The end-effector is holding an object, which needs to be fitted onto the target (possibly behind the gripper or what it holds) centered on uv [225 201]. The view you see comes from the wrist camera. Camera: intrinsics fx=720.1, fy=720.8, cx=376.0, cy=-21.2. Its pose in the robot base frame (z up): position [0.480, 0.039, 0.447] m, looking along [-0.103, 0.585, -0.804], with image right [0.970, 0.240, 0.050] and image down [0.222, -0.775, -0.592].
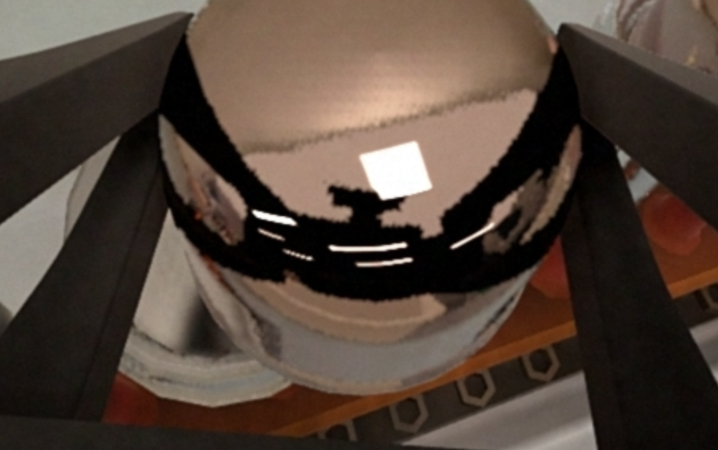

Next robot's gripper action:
Move the object 22 mm to the left and 4 mm further from the camera. Then push it straight on.
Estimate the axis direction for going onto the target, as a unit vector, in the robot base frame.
[0.00, 0.00, -1.00]
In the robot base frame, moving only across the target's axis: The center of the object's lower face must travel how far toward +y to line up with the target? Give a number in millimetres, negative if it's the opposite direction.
-5
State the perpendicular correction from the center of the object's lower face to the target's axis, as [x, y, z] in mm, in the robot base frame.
[-21.5, -5.2, 0.0]
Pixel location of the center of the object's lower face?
[361, 195]
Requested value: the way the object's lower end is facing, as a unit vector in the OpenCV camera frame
[-0.06, 0.61, 0.79]
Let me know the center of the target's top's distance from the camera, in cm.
12.5 cm
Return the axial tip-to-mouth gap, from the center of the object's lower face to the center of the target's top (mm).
4 mm
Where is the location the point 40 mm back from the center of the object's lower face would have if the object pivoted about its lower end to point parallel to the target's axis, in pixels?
[373, 72]
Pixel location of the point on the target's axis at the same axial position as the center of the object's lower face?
[221, 192]
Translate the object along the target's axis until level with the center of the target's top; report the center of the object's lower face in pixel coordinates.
[360, 204]
